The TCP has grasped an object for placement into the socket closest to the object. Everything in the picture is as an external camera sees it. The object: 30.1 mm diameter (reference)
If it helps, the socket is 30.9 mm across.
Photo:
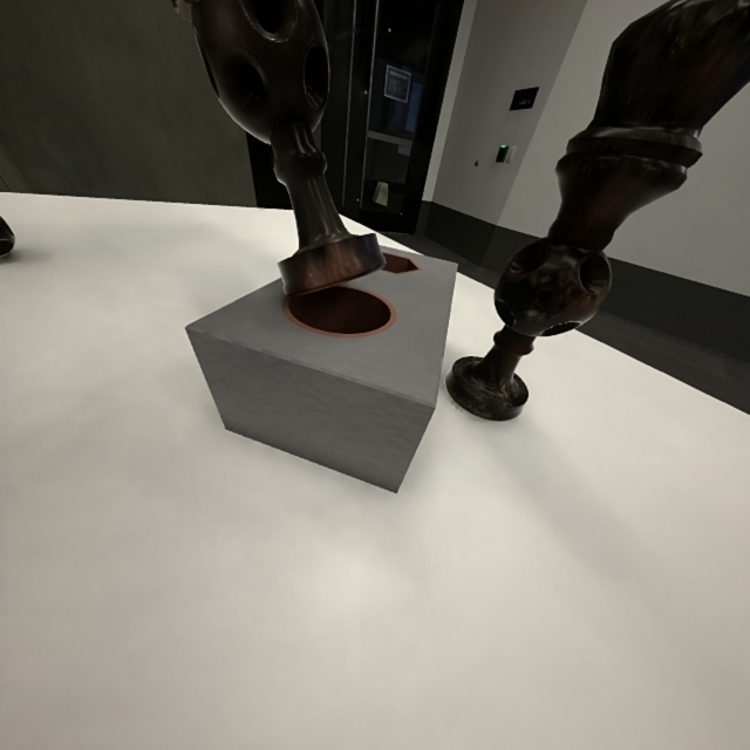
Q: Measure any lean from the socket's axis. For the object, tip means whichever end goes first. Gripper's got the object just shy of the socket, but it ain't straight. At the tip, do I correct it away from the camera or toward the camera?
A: Away

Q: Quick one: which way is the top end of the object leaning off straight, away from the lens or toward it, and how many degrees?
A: Away from the lens, 18°

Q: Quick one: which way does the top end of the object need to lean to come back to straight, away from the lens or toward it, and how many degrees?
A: Toward the lens, 18°

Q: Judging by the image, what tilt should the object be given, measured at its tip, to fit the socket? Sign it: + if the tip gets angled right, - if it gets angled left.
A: -22°

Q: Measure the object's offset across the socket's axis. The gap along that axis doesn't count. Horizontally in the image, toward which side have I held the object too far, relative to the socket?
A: The left.

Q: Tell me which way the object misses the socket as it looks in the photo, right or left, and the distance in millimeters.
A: Left, 2 millimeters

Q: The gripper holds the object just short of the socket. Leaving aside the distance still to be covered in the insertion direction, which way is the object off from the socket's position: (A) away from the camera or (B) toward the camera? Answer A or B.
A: A
